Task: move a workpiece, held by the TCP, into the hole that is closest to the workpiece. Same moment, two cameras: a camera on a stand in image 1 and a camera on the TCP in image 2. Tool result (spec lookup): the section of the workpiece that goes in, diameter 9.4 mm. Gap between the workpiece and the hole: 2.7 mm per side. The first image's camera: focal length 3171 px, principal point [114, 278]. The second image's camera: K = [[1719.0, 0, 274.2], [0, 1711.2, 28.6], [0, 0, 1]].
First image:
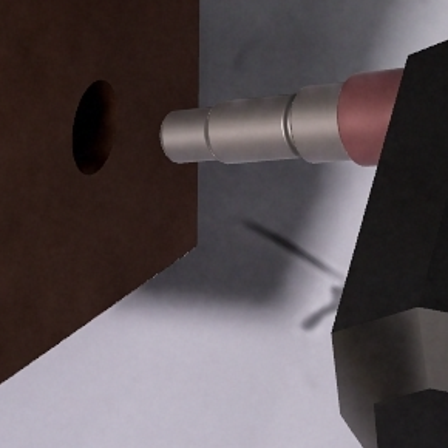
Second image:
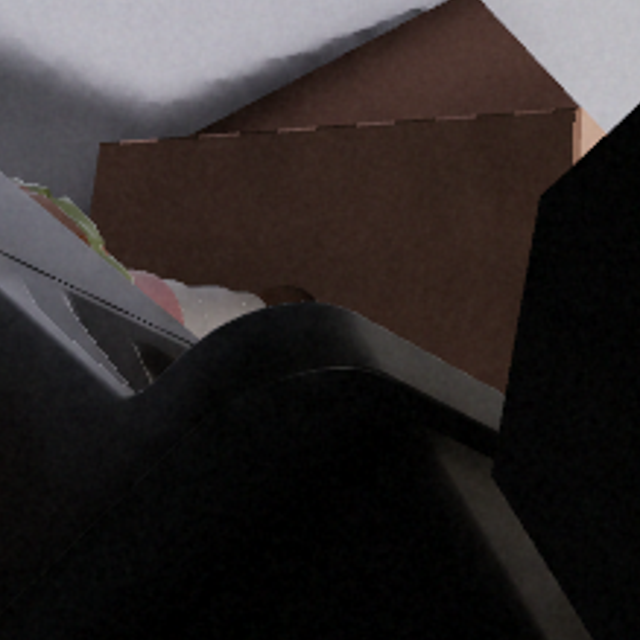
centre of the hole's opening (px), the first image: [95, 127]
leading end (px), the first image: [171, 137]
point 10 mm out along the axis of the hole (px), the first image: [153, 137]
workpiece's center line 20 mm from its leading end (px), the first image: [284, 127]
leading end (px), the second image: [245, 320]
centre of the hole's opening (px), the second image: [279, 335]
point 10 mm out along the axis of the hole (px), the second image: [246, 318]
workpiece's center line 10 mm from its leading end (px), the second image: [215, 322]
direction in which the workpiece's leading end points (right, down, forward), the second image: [0.38, 0.13, 0.91]
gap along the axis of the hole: 14 mm
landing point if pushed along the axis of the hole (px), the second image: [293, 344]
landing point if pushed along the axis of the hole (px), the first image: [87, 123]
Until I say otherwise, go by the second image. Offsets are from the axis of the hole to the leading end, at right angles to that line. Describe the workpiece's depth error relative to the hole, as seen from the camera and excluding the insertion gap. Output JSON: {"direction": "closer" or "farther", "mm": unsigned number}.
{"direction": "closer", "mm": 3}
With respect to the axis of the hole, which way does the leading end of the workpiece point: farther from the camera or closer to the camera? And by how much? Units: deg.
11 degrees farther
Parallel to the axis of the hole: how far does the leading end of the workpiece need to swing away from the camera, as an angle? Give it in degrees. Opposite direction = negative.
-11
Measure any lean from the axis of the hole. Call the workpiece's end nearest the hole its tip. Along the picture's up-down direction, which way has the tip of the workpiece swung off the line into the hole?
Upward
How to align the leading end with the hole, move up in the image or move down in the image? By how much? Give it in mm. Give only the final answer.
0 mm
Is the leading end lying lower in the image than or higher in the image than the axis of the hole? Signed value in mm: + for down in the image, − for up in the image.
0
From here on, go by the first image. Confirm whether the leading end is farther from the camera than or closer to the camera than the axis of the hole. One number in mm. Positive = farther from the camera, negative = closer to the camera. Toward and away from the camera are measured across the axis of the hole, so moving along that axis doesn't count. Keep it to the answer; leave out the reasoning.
-3
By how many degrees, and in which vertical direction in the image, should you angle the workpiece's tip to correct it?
12° up
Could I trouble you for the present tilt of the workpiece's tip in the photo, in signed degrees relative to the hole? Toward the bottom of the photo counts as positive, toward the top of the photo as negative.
+12°
